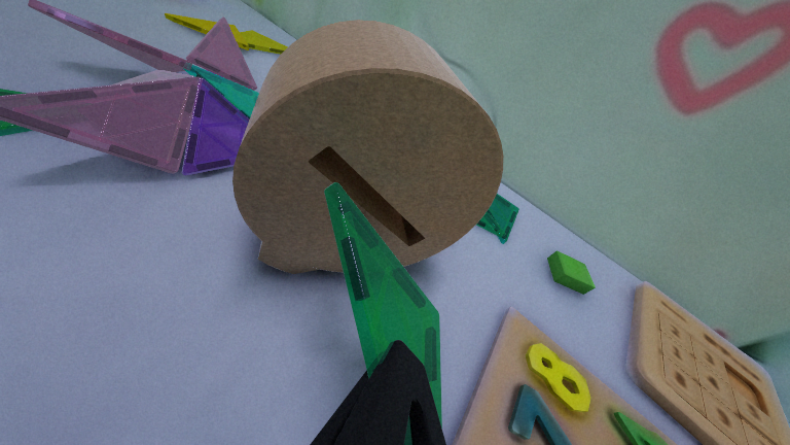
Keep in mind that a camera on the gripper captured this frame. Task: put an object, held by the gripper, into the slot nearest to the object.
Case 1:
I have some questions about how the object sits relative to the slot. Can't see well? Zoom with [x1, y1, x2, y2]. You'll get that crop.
[140, 25, 560, 445]
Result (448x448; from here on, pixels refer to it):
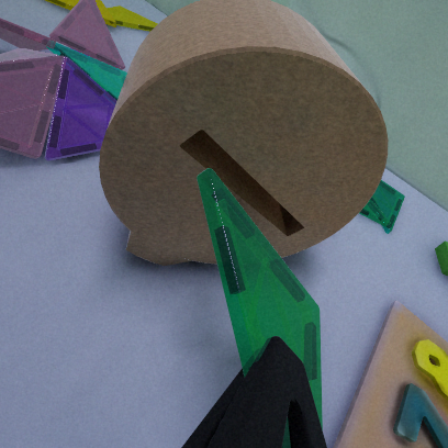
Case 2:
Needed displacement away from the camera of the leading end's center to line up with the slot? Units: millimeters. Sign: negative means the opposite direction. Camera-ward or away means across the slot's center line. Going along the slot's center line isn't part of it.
0
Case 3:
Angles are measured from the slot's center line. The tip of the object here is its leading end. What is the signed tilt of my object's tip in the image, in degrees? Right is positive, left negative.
14.9°
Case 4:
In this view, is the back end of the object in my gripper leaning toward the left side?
Yes
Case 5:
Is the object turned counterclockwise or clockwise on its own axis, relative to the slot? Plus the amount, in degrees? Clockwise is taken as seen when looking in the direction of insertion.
1.3° counterclockwise
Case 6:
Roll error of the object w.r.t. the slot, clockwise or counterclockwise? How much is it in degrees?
1.3° counterclockwise
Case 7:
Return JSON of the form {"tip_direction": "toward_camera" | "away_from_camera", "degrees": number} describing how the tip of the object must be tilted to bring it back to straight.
{"tip_direction": "toward_camera", "degrees": 23.6}
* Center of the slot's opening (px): (254, 195)
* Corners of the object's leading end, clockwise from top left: (199, 175), (212, 167), (319, 306), (307, 310)
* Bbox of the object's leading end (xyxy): [199, 167, 319, 310]
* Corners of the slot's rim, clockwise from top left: (178, 145), (201, 128), (304, 227), (287, 236)
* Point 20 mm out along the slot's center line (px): (261, 231)
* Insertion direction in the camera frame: [-0.17, -0.75, 0.64]
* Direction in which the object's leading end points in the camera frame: [0.13, -0.47, 0.87]
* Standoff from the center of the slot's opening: 27 mm
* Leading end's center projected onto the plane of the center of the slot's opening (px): (255, 194)
